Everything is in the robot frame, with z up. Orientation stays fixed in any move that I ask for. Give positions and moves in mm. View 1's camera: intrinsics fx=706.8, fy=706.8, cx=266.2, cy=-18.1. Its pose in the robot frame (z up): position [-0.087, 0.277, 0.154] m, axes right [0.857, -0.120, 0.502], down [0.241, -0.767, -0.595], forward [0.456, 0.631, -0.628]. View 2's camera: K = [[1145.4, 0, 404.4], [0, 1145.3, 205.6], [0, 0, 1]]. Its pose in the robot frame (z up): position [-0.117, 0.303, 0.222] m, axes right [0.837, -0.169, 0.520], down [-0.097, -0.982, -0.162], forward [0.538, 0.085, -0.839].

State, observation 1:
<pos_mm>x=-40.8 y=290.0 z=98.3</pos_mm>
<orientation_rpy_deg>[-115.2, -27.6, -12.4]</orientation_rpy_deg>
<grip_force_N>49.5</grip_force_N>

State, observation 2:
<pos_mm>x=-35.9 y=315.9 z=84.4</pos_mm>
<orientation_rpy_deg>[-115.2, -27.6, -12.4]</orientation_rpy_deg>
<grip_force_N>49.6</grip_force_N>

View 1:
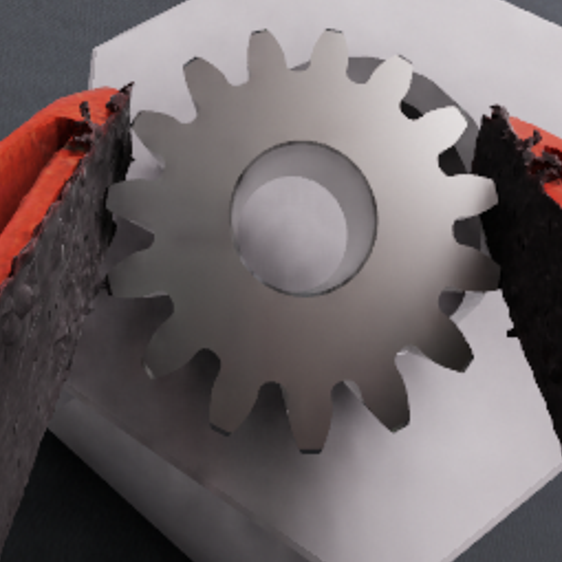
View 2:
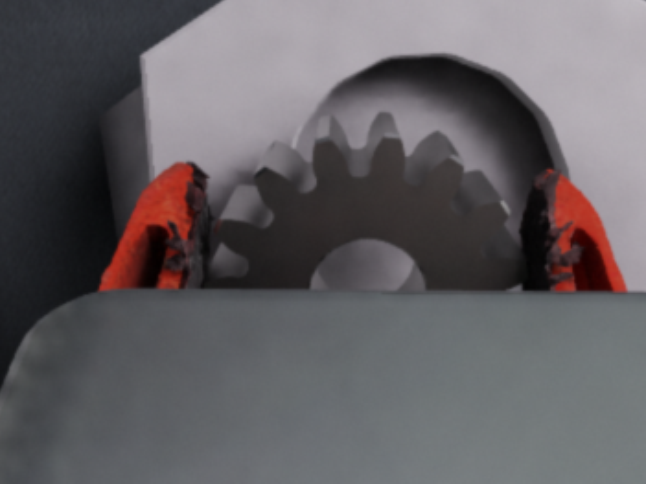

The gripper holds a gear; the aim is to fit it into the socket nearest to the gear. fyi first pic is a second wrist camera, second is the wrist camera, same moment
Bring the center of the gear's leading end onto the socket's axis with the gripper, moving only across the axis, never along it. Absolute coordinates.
x=-27.2 y=321.6 z=90.9
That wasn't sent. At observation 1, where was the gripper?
x=-40.8 y=290.0 z=98.3
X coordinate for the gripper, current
-35.9
